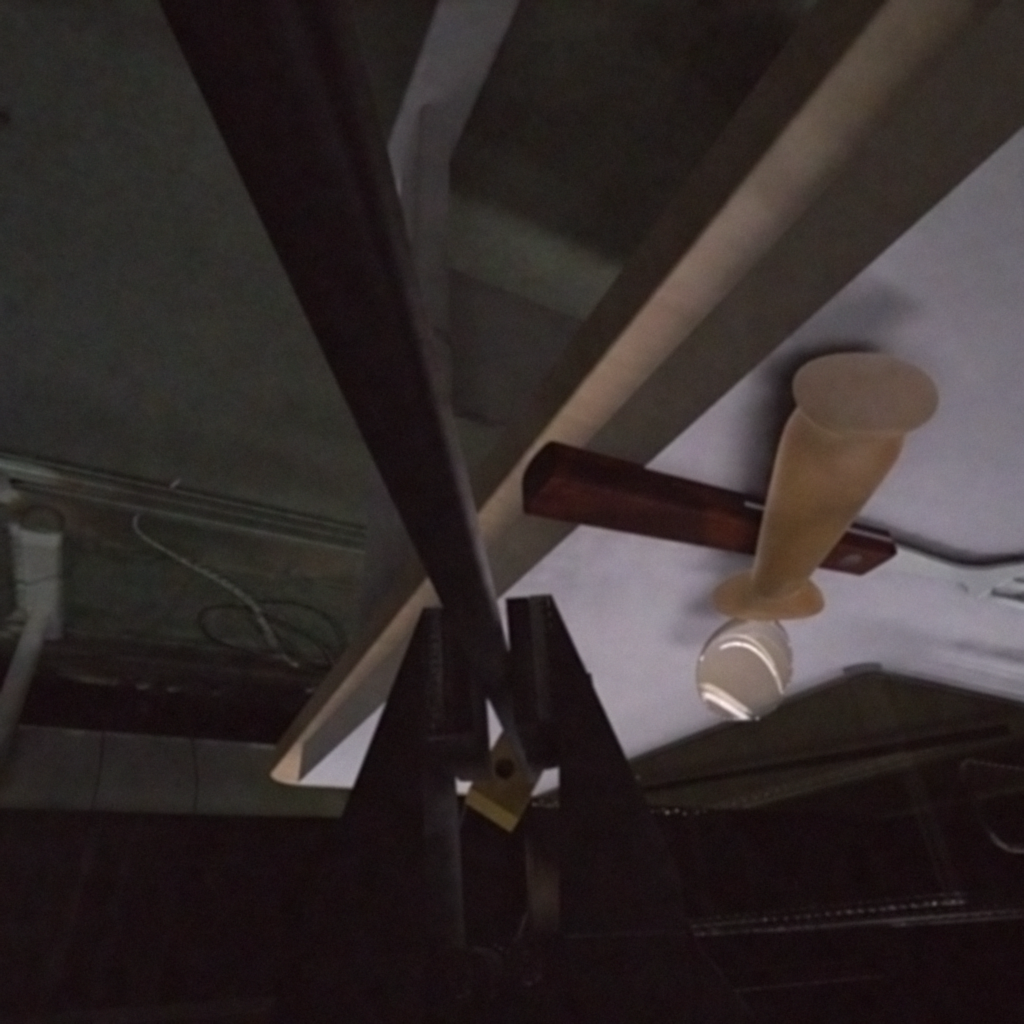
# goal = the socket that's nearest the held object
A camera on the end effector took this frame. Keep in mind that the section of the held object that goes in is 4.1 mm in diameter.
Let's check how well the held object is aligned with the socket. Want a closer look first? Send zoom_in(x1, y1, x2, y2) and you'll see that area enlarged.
zoom_in(460, 720, 580, 840)
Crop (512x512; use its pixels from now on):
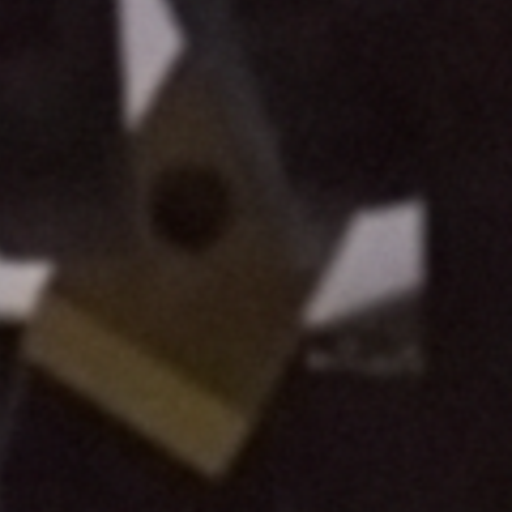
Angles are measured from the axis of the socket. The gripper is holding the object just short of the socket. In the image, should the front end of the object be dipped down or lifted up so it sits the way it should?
down
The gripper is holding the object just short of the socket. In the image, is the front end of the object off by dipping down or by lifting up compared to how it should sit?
up
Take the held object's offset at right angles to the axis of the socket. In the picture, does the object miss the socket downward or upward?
It misses downward in the picture.
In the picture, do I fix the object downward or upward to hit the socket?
Fix it upward in the picture.
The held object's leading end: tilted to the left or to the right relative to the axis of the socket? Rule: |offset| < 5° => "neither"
Right
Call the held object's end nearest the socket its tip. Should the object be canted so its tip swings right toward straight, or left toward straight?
Left
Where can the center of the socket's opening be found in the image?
(190, 204)
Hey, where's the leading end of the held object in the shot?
(306, 243)
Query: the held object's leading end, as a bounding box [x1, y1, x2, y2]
[280, 216, 332, 271]
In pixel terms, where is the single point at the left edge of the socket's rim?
(147, 203)
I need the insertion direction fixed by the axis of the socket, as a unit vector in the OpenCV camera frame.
[-0.11, 0.56, 0.82]
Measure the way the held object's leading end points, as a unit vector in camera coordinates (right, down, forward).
[0.07, 0.48, 0.87]
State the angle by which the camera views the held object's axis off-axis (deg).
7.4°
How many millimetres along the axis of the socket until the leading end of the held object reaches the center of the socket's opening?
Can't tell exactly from nearly end-on: probably 0 to 9 mm. A side view would help.
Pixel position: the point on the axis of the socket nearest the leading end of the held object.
(192, 199)
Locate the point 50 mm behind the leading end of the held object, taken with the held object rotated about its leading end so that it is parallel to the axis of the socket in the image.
(415, 51)
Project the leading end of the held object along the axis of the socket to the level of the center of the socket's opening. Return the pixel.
(303, 248)
